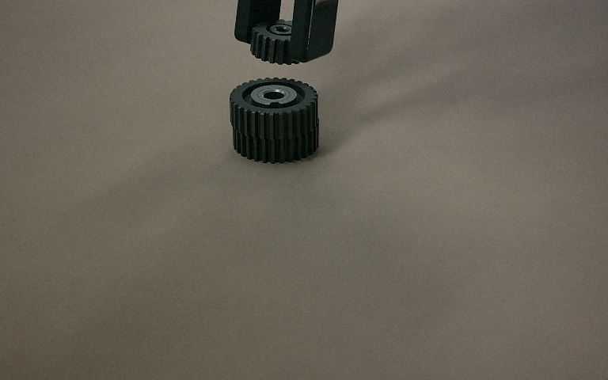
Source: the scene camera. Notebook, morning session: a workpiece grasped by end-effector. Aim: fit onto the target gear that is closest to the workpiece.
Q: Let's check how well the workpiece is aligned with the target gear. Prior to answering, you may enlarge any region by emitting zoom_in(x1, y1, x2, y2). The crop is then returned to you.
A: zoom_in(200, 0, 400, 200)
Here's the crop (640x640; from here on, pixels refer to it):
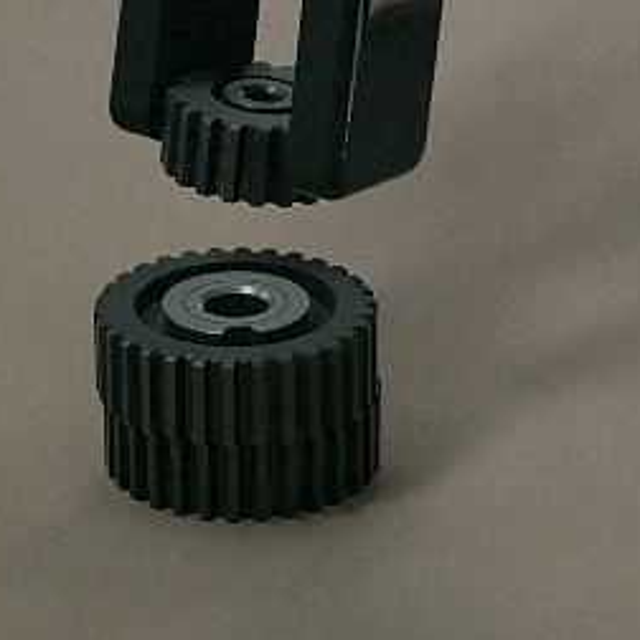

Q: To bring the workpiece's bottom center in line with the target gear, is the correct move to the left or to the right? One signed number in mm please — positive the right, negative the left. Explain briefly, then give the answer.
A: Bottom at (255, 171), target gear at (236, 301)
Gap along the axis ≈ 10.1 mm
Pushed straight on, it lands at (256, 250)
Its miss has a component of 20.8 px to the right
Scale that way ≈ 8.62 px/mm
Offset = 20.8 / 8.62 = 2.4 mm
Answer: -2.4

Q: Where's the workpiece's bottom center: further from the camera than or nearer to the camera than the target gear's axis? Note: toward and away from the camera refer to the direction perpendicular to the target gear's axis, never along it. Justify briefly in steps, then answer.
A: Bottom at (255, 171), target gear at (236, 301)
Gap along the axis ≈ 10.1 mm
Pushed straight on, it lands at (256, 250)
Its miss has a component of 50.9 px further from the camera
Scale that way ≈ 3.56 px/mm
Offset = 50.9 / 3.56 = 14.3 mm
Answer: Further

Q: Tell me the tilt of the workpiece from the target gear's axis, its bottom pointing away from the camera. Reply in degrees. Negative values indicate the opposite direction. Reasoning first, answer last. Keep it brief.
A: If it were straight, the workpiece would be seen about 67° from end-on
It's seen about 68° from end-on
Its tail end leans 68 - 67 = 1° further from the camera, so its bottom points nearer to the camera
Answer: -1

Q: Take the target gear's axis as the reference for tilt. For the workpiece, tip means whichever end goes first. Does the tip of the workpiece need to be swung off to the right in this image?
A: Yes.

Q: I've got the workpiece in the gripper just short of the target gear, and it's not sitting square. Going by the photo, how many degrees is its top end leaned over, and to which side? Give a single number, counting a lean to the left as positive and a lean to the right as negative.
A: -6°
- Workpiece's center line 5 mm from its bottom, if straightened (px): (255, 131)
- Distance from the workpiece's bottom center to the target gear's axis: 14.5 mm
